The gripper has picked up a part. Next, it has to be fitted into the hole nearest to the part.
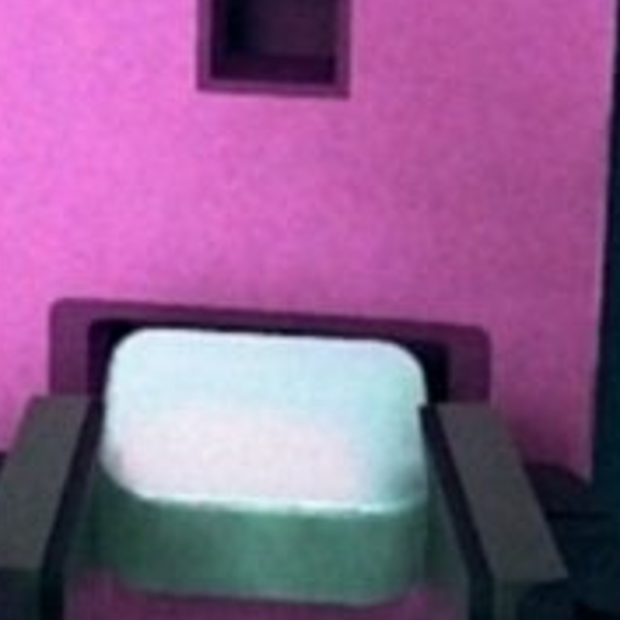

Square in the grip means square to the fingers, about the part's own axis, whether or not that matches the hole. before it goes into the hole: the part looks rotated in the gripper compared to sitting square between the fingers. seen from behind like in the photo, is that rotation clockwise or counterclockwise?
clockwise

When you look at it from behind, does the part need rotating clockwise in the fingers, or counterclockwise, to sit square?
counterclockwise

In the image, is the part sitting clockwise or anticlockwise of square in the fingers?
clockwise

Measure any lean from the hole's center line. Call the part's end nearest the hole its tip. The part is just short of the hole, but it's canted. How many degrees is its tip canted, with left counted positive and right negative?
+8°

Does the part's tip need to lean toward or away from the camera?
It needs to lean away from the camera.

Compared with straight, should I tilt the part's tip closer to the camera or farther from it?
Farther from the camera.

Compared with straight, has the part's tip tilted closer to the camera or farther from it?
Closer to the camera.

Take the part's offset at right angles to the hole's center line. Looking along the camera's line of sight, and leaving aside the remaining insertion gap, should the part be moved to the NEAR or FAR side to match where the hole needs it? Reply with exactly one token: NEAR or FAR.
FAR

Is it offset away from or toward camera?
Toward

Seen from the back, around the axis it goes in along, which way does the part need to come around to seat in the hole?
Counterclockwise
